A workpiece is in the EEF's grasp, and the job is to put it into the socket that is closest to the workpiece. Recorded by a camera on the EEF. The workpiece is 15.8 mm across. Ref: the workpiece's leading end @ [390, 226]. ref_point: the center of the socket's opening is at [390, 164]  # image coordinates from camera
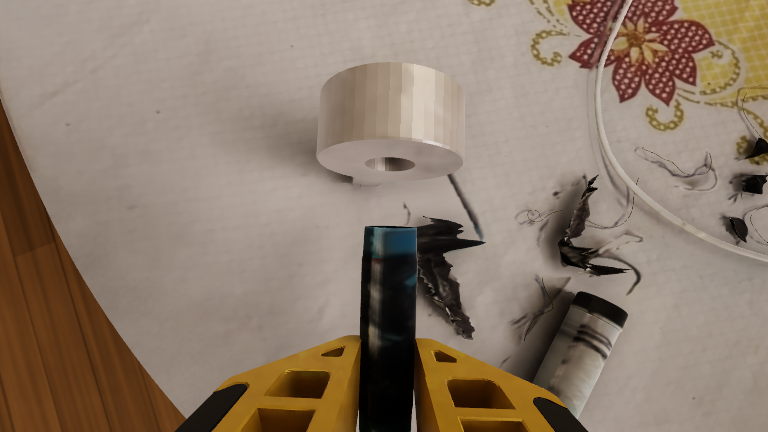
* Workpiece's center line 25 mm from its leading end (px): [388, 314]
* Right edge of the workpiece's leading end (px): [416, 227]
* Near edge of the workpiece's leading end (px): [390, 228]
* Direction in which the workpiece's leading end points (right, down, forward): [0.03, -1.00, -0.01]
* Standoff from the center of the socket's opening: 22 mm
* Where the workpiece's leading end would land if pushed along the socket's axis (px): [393, 151]
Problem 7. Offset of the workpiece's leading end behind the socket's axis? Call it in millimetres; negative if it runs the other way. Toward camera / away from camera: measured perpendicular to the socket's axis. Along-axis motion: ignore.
-14
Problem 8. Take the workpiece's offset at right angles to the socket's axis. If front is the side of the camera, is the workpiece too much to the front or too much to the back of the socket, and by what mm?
Too much to the front, 14 mm.
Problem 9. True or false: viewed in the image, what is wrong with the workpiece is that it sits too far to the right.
True
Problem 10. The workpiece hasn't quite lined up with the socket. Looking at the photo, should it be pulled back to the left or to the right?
It should be pulled back to the left.
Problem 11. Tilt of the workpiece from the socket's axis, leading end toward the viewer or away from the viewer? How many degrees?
7° toward
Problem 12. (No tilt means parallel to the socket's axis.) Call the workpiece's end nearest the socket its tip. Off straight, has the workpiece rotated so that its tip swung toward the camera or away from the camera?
Toward the camera
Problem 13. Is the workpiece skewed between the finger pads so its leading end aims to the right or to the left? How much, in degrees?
0°
